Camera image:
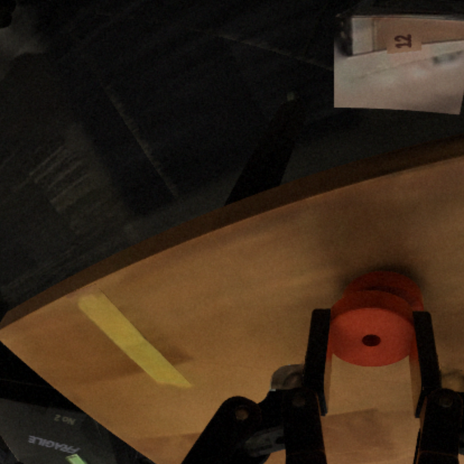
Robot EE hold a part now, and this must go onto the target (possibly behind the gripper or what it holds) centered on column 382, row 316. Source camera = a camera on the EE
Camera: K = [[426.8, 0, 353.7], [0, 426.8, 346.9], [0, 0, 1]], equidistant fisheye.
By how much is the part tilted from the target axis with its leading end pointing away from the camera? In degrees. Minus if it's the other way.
-1
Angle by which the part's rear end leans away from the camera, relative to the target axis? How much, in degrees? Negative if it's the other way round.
1
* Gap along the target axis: 9.6 mm
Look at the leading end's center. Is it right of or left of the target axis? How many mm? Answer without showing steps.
Left, 4.6 mm
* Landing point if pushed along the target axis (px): (371, 305)
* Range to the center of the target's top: 18.7 cm
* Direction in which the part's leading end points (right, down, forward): [0.03, -0.78, 0.62]
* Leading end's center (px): (371, 321)
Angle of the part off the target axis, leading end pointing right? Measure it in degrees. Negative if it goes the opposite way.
0
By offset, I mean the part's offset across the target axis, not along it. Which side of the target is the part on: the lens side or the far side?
the lens side
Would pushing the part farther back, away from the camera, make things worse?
No
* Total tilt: 1 degree
